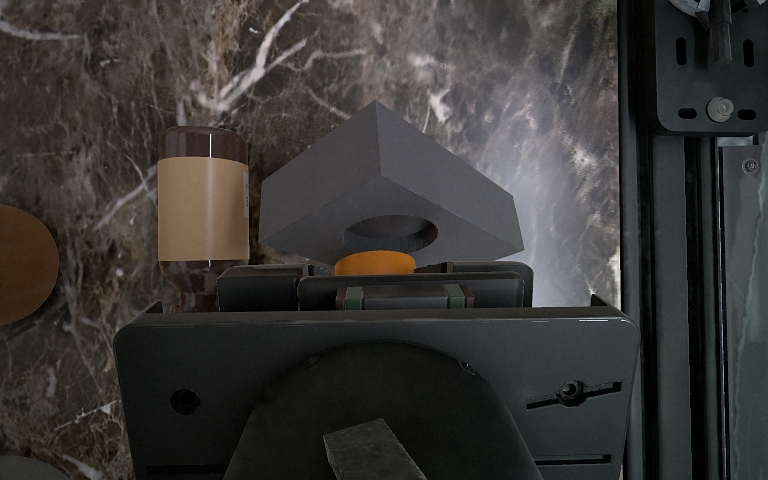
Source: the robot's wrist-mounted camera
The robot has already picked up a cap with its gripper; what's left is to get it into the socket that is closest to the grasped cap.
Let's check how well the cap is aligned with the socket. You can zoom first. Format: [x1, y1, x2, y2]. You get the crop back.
[270, 150, 500, 380]
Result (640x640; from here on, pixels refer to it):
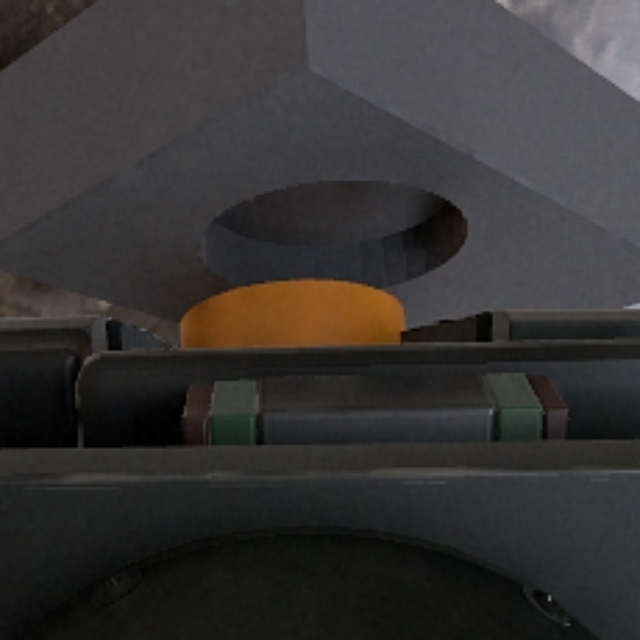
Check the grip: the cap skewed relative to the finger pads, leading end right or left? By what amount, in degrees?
Can't tell exactly from this view: somewhere between 8° left and 20° right. I'd look again from closer, or from another side.
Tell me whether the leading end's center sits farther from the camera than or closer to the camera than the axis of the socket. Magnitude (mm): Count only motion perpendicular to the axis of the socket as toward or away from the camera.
15.8 mm farther
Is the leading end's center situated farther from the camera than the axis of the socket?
Yes
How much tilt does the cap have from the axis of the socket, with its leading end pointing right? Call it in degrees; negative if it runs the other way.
0
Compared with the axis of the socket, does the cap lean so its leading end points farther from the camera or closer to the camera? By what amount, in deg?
1° closer
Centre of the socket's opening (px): [333, 244]
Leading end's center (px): [292, 323]
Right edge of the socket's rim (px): [468, 234]
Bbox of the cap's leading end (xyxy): [181, 279, 403, 359]
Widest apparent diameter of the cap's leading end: 223 px
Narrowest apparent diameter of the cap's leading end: 79 px
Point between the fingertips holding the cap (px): [295, 394]
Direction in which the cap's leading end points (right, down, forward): [-0.07, -0.91, 0.40]
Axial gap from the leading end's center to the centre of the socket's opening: 5.0 mm
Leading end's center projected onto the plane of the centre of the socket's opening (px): [290, 291]
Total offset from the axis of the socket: 17.2 mm
